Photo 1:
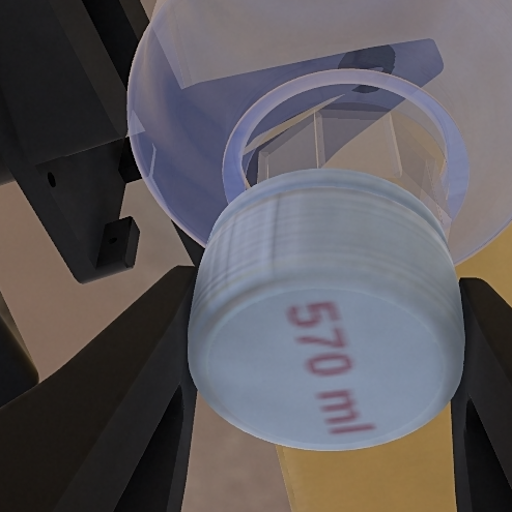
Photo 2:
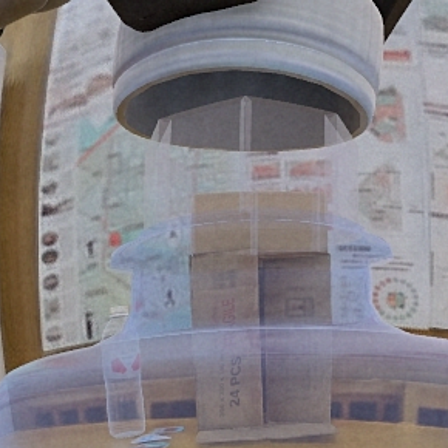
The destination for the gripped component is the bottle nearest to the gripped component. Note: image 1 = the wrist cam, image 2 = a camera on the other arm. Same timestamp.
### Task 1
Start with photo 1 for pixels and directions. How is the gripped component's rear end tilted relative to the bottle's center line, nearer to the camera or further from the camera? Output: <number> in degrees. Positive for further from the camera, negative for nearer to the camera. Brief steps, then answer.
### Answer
If it were straight, the gripped component would be seen about 39° from end-on
It's seen about 44° from end-on
Its rear end leans 44 - 39 = 5° further from the camera, so its leading end points nearer to the camera
Answer: 5

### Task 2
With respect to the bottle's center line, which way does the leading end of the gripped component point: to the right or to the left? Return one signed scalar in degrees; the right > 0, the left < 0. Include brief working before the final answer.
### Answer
Leading end at (327, 260)
10 mm back along its center line: (326, 317)
If it were straight, that would be at (330, 311)
The difference has a component of 5.2 px to the left
At about 8.12 px/mm, that's 5.2 / 8.12 = 0.6 mm
Its rear end leans asin(0.6 / 10) = 3° that way, so its leading end points to the right
Answer: 3

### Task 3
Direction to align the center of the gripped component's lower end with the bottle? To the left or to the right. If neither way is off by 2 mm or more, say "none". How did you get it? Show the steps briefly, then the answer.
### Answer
Leading end at (327, 260), bottle at (351, 247)
Gap along the axis ≈ 2.6 mm
Pushed straight on, it lands at (326, 248)
Its miss has a component of 24.7 px to the left
Scale that way ≈ 7.43 px/mm
Offset = 24.7 / 7.43 = 3.3 mm
Answer: Right
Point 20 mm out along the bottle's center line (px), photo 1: (362, 354)
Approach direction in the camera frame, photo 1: [-0.02, -0.50, 0.86]
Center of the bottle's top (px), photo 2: (250, 142)
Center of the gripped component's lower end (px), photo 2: (242, 117)
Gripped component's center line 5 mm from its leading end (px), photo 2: (245, 87)
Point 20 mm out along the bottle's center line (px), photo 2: (252, 37)
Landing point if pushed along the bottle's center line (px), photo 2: (242, 133)
